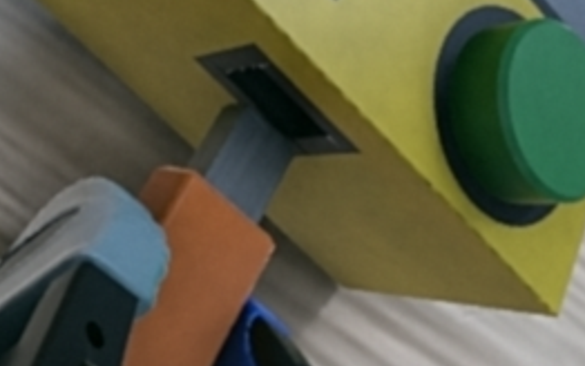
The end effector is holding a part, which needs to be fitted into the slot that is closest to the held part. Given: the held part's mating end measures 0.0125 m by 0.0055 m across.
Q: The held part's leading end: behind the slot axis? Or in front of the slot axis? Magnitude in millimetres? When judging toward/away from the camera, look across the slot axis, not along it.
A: 6.2 mm behind

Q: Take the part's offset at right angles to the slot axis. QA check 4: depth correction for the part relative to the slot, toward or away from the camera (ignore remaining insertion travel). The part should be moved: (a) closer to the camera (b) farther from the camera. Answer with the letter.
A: a

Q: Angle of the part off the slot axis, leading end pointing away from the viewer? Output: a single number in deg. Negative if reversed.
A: -6

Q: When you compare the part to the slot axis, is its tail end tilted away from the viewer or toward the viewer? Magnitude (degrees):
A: 6° away

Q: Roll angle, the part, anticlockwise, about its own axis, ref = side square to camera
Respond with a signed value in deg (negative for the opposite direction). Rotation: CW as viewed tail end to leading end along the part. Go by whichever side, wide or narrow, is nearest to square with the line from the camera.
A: -35
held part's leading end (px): (262, 124)
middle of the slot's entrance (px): (275, 103)
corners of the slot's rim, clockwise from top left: (227, 74), (259, 68), (324, 133), (289, 136)
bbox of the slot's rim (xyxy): [227, 68, 324, 136]
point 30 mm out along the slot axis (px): (174, 280)
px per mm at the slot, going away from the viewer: 3.2

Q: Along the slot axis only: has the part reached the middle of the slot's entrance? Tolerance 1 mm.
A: yes
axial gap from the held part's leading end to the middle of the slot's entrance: 0.9 mm
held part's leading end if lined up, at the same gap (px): (272, 108)
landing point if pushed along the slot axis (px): (265, 119)
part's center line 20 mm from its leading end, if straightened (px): (200, 233)
